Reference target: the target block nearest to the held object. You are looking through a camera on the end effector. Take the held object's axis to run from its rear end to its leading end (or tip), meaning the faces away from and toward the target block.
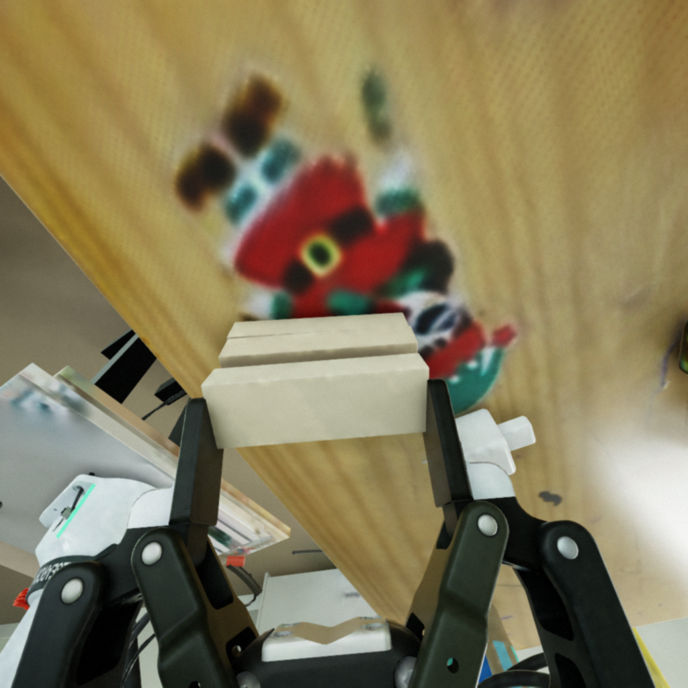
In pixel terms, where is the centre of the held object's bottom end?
(320, 391)
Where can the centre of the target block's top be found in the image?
(321, 375)
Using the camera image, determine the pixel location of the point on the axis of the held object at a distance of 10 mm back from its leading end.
(319, 404)
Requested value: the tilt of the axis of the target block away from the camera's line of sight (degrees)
36 degrees
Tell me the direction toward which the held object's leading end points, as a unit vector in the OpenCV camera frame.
[-0.04, -0.32, 0.95]
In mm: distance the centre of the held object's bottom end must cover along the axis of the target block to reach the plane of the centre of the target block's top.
6.5 mm
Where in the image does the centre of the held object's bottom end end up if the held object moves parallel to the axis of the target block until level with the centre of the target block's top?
(320, 380)
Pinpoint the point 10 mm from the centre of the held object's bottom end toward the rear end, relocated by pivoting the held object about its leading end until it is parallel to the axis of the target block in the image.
(319, 408)
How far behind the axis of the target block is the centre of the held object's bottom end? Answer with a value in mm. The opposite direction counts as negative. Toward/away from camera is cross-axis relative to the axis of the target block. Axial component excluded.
2.4
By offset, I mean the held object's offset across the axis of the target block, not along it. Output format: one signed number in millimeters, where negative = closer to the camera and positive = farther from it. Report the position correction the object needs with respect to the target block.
-2.4
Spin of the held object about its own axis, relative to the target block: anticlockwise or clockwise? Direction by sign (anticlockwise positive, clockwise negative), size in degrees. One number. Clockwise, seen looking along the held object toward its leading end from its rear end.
0
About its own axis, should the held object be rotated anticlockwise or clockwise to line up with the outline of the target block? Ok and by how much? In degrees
0 degrees
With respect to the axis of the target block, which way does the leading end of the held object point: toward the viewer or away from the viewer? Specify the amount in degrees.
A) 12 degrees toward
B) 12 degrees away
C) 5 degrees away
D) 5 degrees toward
B
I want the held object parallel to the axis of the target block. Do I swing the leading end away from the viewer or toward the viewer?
toward
